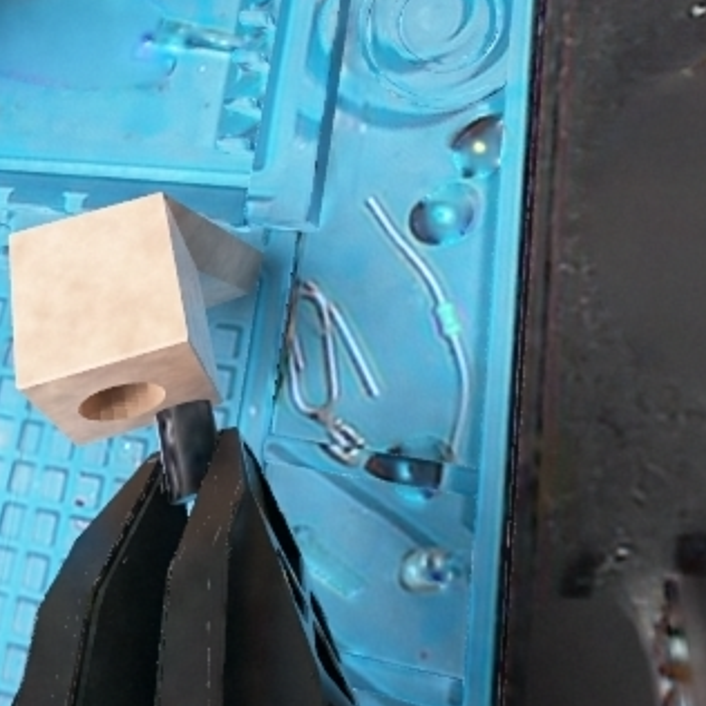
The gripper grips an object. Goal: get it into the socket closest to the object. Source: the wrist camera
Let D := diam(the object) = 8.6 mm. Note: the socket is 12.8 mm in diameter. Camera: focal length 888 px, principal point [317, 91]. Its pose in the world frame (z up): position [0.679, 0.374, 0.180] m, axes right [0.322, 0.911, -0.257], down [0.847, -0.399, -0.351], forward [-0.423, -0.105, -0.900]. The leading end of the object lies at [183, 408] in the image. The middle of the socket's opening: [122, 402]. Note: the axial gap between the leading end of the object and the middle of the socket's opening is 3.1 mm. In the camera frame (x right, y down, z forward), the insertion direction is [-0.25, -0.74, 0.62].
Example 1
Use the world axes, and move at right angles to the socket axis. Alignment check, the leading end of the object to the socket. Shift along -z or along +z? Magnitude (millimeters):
3.3 mm +z
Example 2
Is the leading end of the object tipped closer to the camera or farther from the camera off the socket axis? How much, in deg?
11 degrees closer
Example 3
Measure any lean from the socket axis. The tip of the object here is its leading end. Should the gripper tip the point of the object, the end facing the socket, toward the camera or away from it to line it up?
Away from it
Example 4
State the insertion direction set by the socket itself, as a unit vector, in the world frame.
[-0.97, 0.00, -0.23]
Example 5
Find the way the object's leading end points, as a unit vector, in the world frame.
[-1.00, 0.05, -0.05]
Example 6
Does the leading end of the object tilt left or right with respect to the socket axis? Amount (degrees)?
2 degrees left
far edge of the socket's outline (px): [125, 418]
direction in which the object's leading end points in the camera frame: [-0.26, -0.85, 0.46]
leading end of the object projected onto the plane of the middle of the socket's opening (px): [179, 389]
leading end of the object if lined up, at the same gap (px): [124, 422]
